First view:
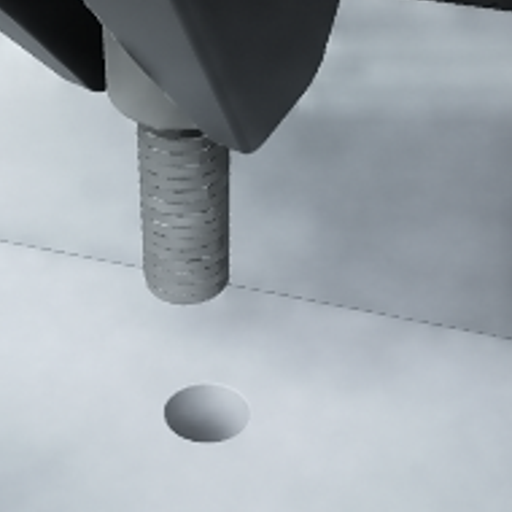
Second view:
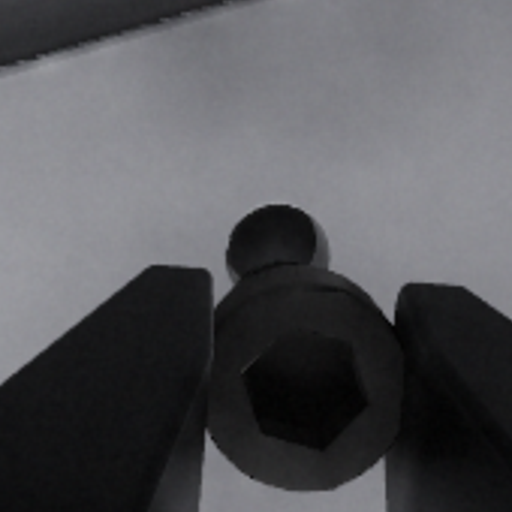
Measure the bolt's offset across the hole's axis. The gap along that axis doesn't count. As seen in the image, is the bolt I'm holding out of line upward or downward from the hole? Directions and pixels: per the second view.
downward
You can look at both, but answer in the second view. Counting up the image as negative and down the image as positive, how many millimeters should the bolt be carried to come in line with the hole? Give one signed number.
-2.4 mm
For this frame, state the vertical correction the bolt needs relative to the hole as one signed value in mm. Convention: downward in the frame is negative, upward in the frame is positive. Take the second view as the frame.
+2.4 mm
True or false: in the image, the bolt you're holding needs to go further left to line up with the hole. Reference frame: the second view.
False
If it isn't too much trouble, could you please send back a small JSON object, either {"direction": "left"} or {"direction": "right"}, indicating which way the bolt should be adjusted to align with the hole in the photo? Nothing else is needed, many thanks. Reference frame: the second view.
{"direction": "right"}
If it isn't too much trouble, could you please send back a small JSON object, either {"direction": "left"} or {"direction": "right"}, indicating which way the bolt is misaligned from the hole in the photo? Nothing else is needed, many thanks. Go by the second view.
{"direction": "left"}
